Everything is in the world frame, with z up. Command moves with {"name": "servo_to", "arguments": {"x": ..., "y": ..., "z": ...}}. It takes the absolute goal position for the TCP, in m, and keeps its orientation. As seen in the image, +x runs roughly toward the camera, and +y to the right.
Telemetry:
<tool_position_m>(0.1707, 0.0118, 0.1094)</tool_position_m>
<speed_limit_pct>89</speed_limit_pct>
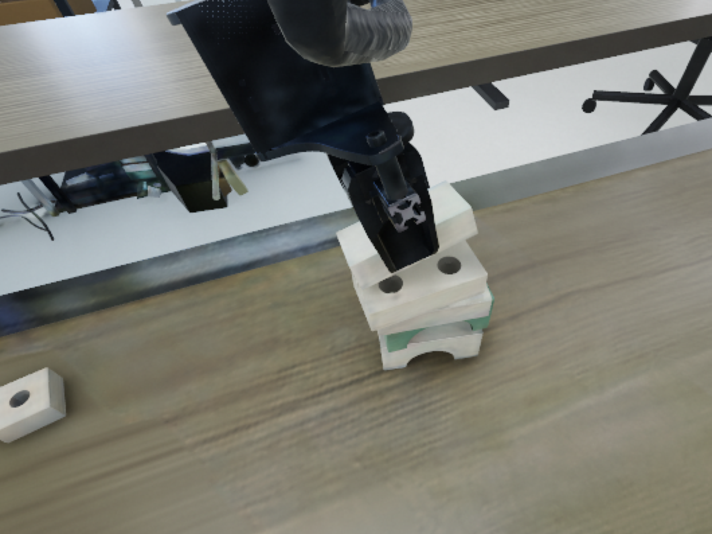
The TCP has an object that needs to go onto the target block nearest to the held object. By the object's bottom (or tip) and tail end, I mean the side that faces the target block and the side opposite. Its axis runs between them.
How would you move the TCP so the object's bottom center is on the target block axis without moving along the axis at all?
{"name": "servo_to", "arguments": {"x": 0.1788, "y": 0.0148, "z": 0.1094}}
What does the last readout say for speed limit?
89%
